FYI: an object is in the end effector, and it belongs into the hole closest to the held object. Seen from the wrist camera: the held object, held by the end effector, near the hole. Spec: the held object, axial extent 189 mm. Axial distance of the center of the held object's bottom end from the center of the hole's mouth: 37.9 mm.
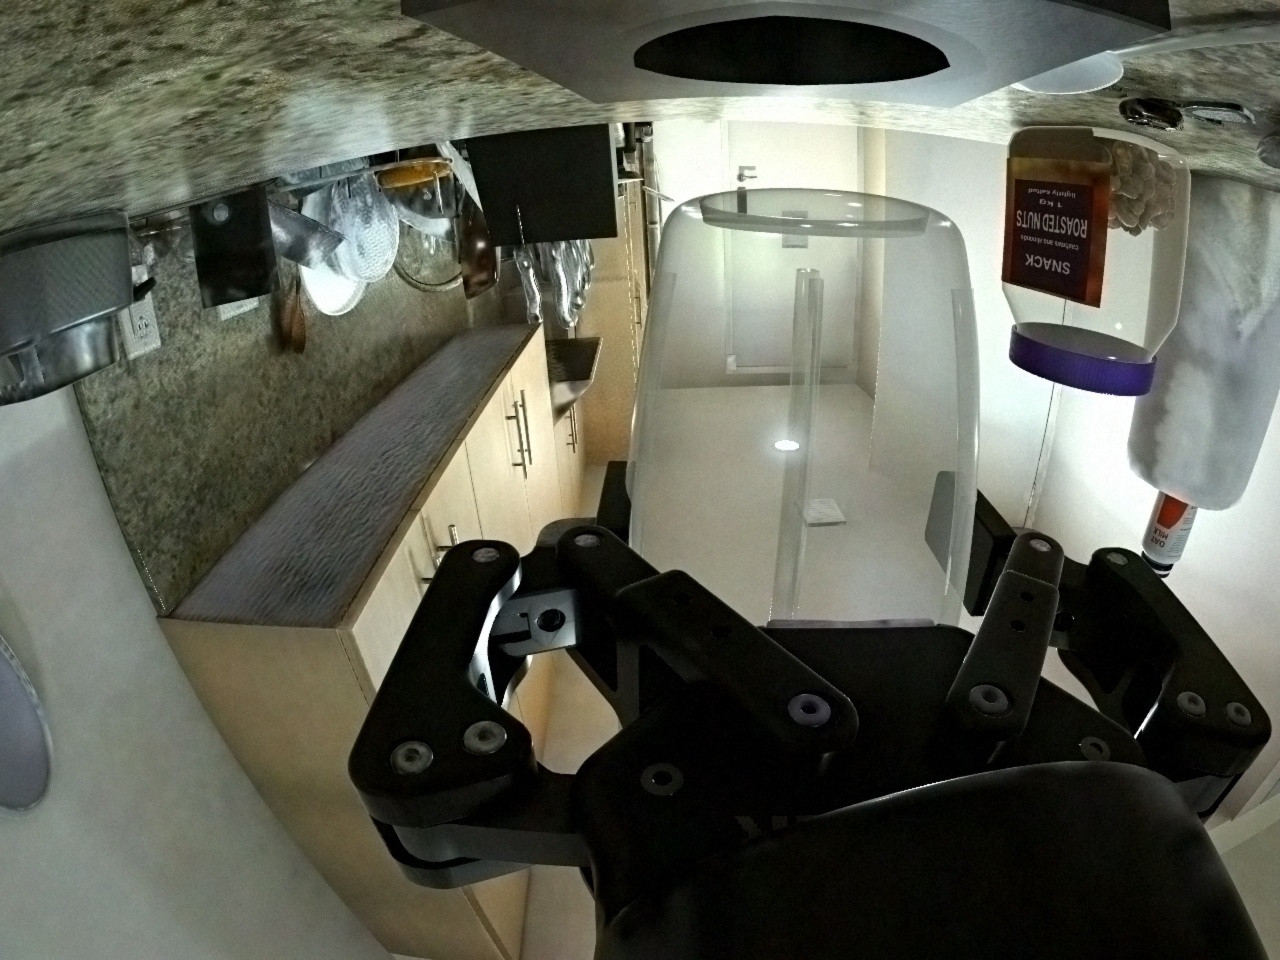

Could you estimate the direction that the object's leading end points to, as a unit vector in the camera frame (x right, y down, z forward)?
[0.00, -0.95, -0.30]
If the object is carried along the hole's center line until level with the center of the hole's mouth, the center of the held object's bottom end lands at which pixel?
(810, 46)
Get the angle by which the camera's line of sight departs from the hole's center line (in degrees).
77°
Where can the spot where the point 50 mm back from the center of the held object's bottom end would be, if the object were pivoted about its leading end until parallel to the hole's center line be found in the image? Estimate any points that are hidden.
(808, 413)
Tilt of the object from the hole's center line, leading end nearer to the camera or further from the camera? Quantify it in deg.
further, 8°
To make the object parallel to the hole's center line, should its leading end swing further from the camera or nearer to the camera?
nearer
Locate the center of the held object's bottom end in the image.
(814, 206)
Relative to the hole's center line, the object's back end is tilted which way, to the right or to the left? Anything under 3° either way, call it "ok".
ok
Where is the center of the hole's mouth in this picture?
(790, 58)
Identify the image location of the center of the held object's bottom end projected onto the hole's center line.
(794, 205)
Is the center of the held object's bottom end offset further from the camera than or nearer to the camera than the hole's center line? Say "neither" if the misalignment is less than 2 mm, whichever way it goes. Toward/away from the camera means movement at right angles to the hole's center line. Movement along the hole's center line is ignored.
nearer
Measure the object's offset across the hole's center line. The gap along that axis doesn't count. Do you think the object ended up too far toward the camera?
Yes
